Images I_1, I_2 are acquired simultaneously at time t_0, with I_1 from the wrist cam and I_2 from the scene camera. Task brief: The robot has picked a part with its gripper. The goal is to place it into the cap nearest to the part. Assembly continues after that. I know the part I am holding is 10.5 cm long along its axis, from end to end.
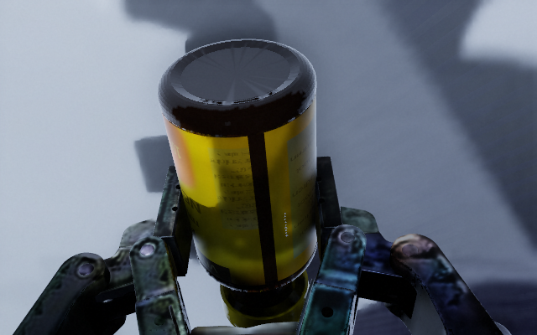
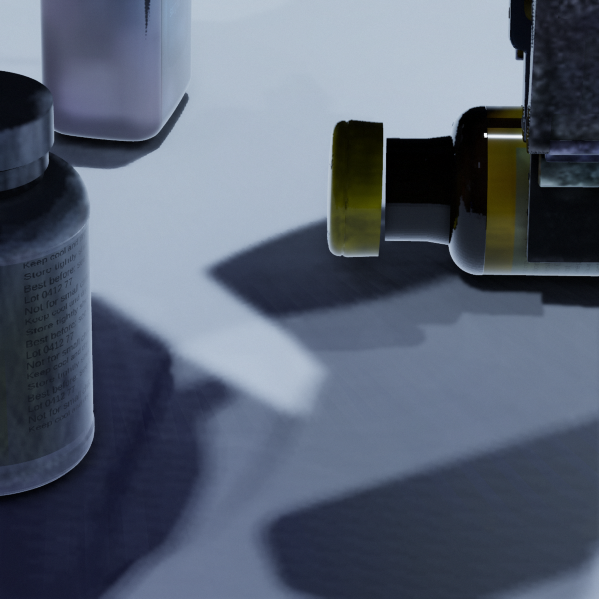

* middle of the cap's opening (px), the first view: (263, 281)
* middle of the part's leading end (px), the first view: (261, 279)
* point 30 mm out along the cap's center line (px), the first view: (256, 235)
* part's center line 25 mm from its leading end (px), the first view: (256, 241)
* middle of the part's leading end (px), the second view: (385, 189)
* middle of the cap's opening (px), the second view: (380, 189)
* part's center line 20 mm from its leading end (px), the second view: (453, 189)
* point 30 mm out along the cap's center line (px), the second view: (481, 192)
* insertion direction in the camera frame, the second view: [-1.00, -0.03, 0.01]
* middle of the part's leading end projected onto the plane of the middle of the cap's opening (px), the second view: (380, 188)
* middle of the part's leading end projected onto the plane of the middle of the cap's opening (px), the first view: (262, 281)
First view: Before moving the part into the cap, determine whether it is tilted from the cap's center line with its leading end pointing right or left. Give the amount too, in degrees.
1° left
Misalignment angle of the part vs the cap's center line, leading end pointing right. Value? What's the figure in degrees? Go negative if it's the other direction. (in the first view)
-1
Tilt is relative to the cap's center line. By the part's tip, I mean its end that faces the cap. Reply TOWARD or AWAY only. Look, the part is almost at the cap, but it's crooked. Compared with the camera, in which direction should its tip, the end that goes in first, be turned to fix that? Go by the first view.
TOWARD
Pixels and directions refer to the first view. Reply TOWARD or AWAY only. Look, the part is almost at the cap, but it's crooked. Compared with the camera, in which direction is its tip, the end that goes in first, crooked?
AWAY
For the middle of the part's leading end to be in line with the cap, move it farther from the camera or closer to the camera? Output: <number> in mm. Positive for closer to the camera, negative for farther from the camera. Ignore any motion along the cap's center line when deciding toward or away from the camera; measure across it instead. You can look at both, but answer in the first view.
0.4
